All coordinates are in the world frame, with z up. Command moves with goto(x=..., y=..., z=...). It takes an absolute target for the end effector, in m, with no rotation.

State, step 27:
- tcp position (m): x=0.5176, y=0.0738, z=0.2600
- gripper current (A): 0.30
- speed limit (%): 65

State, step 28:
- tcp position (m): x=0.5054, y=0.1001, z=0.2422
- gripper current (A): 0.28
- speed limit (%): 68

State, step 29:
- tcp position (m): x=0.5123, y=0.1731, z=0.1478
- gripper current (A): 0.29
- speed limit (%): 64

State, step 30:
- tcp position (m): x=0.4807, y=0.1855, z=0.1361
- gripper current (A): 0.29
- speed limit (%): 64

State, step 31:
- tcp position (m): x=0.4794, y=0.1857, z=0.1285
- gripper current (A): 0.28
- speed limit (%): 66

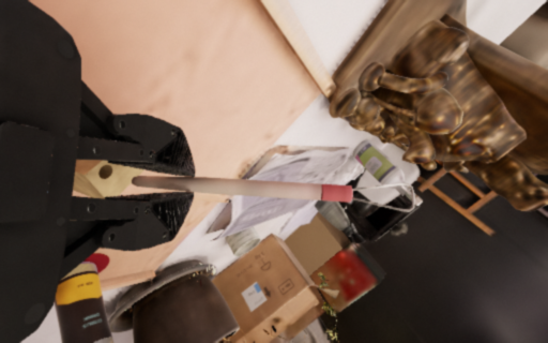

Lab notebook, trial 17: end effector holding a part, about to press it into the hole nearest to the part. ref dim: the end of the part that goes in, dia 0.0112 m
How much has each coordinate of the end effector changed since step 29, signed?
x=-0.0329, y=0.0126, z=-0.0193
